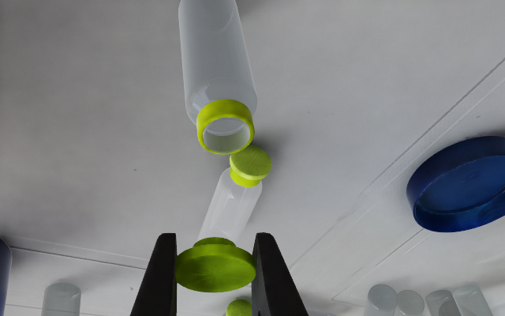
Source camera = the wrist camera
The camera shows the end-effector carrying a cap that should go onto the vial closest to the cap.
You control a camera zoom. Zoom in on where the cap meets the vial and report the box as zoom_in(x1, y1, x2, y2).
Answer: zoom_in(110, 70, 330, 290)
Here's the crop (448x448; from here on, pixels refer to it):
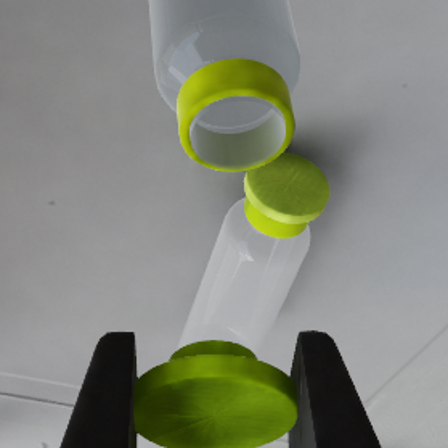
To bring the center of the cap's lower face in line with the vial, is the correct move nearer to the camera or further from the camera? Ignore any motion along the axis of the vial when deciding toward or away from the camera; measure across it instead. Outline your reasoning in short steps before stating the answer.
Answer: Leading end at (213, 361), vial at (238, 133)
Gap along the axis ≈ 28.5 mm
Pushed straight on, it lands at (191, 167)
Its miss has a component of 27.0 px further from the camera
Scale that way ≈ 5.68 px/mm
Offset = 27.0 / 5.68 = 4.8 mm
So: Nearer
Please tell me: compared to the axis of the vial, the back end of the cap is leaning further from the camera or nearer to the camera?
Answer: Further
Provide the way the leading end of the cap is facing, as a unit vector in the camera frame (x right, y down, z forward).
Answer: [-0.05, -0.78, 0.62]
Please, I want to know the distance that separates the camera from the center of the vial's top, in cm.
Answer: 12.6 cm
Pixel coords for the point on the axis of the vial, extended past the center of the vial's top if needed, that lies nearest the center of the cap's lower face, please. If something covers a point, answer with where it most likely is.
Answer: (269, 327)
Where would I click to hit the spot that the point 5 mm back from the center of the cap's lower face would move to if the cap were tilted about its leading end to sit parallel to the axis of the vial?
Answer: (218, 403)
